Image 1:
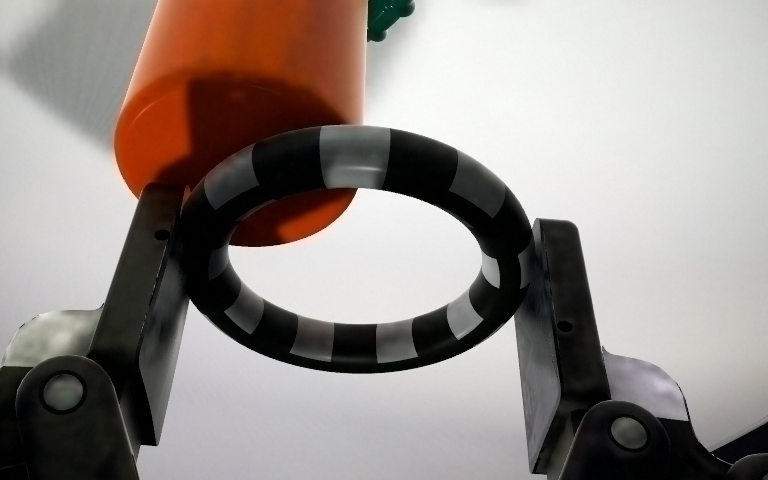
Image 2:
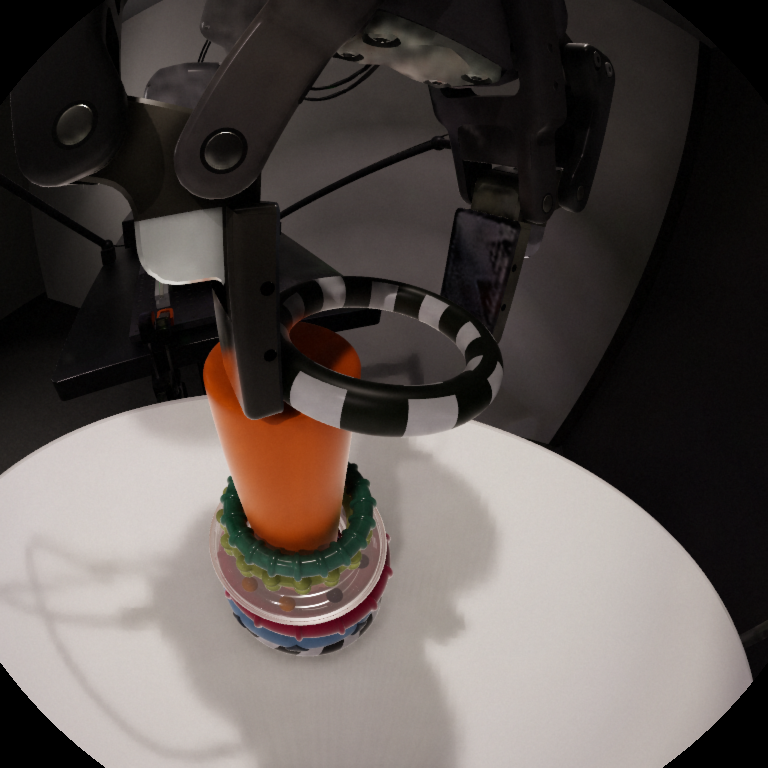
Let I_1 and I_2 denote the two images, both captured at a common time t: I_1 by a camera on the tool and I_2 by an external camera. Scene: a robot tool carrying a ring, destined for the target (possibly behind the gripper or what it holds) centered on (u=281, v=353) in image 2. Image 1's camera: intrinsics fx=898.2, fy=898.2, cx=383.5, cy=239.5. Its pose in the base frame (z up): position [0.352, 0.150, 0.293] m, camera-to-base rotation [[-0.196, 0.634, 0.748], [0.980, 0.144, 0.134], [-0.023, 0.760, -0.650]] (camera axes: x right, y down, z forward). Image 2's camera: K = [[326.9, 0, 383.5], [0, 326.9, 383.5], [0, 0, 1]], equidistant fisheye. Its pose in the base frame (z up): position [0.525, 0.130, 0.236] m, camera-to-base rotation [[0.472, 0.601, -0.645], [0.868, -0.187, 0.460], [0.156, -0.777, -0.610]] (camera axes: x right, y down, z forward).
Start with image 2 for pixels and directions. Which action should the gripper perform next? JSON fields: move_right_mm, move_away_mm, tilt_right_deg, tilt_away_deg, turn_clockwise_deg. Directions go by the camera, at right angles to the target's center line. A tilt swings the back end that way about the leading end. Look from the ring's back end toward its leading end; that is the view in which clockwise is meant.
{"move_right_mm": -23.4, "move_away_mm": 0.3, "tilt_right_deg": -1, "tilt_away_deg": 0, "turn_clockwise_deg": 0}
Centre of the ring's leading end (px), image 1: (356, 242)
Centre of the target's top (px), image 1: (236, 176)
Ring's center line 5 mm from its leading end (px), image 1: (355, 265)
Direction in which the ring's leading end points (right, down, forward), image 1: [0.01, -0.77, 0.64]
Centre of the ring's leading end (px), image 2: (376, 352)
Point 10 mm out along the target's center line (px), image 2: (280, 317)
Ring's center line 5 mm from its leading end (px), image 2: (380, 335)
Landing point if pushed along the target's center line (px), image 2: (375, 360)
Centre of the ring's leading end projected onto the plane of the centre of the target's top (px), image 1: (356, 232)
